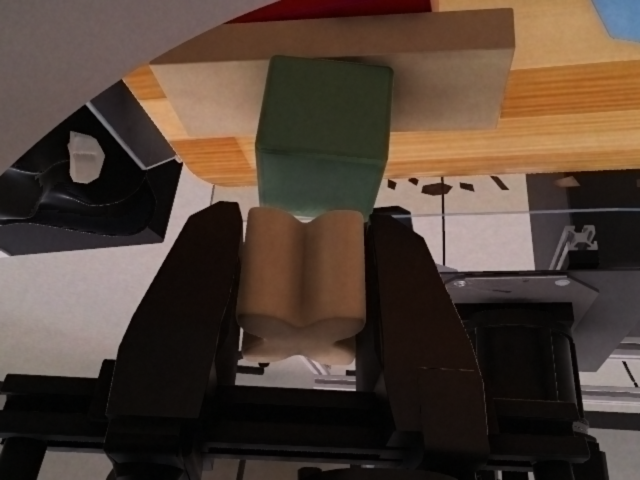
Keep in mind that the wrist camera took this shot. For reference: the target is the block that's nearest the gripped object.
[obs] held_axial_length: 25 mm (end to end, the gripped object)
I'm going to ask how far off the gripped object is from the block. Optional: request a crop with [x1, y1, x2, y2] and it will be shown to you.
[140, 80, 460, 400]
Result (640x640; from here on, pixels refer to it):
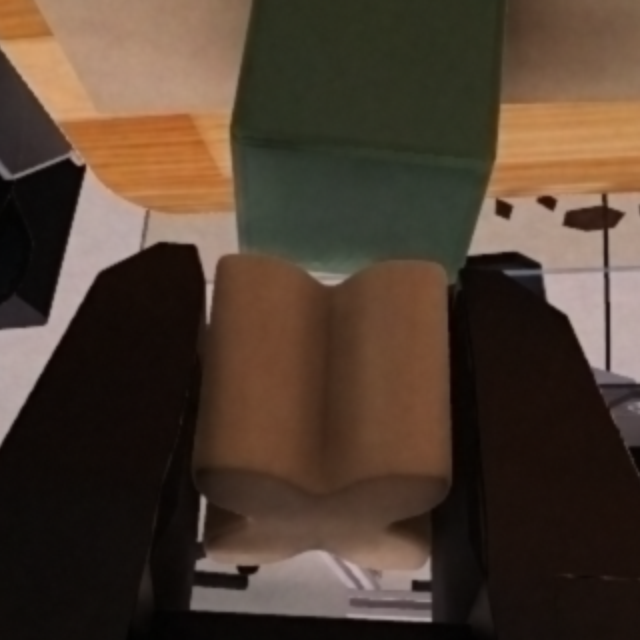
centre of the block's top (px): (353, 222)
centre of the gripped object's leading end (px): (328, 318)
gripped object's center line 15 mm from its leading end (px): (323, 435)
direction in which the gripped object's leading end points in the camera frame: [0.02, -0.83, 0.56]
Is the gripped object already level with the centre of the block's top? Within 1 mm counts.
no
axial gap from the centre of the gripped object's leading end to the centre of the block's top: 13.2 mm
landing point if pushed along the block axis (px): (340, 220)
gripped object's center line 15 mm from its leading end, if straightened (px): (314, 442)
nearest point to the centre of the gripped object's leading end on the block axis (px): (342, 320)
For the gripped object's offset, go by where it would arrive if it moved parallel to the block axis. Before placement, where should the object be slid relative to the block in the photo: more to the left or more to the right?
It should be slid more to the right.
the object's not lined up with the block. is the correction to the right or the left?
to the right
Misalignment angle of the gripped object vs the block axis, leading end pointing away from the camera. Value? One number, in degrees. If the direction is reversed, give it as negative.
7
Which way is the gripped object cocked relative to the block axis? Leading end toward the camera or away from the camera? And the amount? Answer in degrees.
7° away
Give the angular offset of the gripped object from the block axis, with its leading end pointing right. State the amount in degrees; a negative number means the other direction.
-3
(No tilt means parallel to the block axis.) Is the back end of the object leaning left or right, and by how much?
Right, 3°
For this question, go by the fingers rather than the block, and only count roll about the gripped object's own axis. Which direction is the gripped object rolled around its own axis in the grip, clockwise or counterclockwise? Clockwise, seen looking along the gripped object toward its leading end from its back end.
counterclockwise
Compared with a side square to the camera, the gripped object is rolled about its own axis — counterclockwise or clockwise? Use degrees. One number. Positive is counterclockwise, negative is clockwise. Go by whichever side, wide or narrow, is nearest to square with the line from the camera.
0
